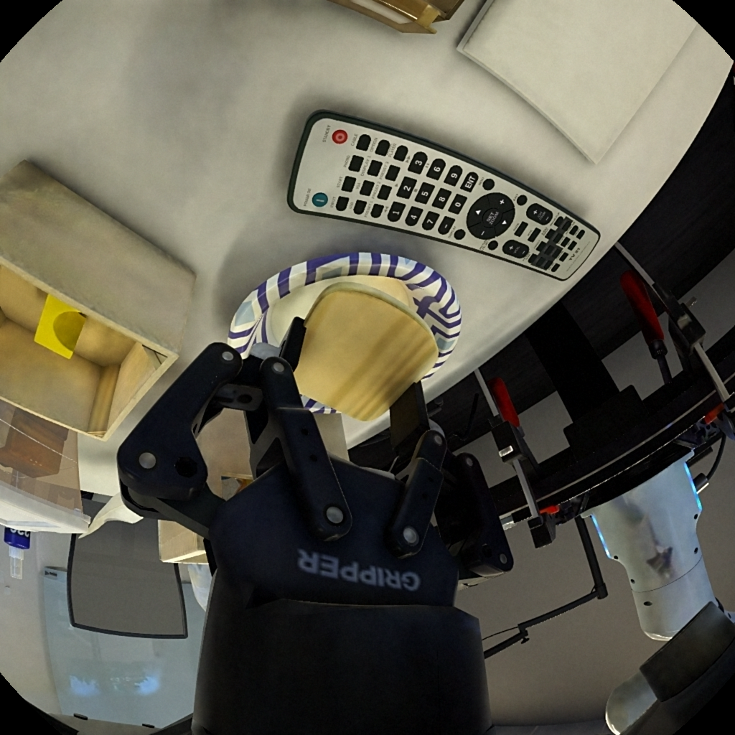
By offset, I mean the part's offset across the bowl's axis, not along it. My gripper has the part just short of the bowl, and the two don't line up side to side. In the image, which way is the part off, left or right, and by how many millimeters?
Right, 6.0 mm
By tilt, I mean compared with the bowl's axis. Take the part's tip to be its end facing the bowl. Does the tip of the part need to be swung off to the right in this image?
No.
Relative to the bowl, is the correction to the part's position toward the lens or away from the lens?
Away from the lens
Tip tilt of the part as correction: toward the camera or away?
As correction, the tip should be tilted 18° toward the camera.
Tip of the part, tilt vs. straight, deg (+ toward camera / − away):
-18°
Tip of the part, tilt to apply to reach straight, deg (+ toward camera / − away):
18°
